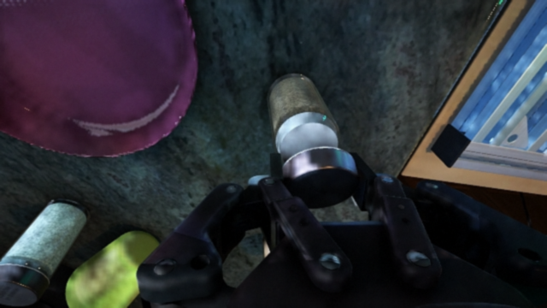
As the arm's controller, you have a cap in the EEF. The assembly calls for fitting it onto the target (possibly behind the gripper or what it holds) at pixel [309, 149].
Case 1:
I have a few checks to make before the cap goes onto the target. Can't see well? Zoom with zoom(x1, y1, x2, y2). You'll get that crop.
zoom(240, 110, 380, 250)
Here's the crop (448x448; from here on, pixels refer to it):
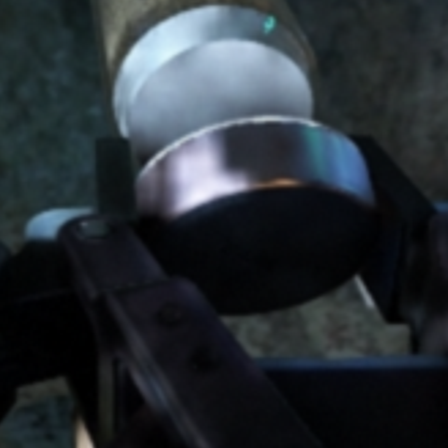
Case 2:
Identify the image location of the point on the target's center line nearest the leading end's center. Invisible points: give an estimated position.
(233, 160)
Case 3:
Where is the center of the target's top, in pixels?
(221, 125)
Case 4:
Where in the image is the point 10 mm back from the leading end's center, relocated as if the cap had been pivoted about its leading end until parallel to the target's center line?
(258, 229)
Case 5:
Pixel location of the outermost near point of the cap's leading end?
(220, 121)
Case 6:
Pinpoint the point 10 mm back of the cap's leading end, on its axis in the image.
(256, 238)
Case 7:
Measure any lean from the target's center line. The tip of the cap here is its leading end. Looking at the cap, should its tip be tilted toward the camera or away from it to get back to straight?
away
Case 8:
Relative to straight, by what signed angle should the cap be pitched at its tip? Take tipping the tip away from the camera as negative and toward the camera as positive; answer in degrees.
-12.9°
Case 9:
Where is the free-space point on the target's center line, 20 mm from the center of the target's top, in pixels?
(242, 191)
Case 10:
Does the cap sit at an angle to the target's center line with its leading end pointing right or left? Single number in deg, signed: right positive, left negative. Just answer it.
+4.5
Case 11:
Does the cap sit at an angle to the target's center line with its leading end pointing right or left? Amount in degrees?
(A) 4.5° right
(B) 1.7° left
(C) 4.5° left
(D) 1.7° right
A
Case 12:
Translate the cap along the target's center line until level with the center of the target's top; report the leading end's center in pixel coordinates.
(234, 157)
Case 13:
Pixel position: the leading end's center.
(246, 193)
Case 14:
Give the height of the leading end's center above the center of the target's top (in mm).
11.3 mm
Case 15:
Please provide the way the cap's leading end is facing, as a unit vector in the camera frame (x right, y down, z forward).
[-0.07, -0.76, 0.65]
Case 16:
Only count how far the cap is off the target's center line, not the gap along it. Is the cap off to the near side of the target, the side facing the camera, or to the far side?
far
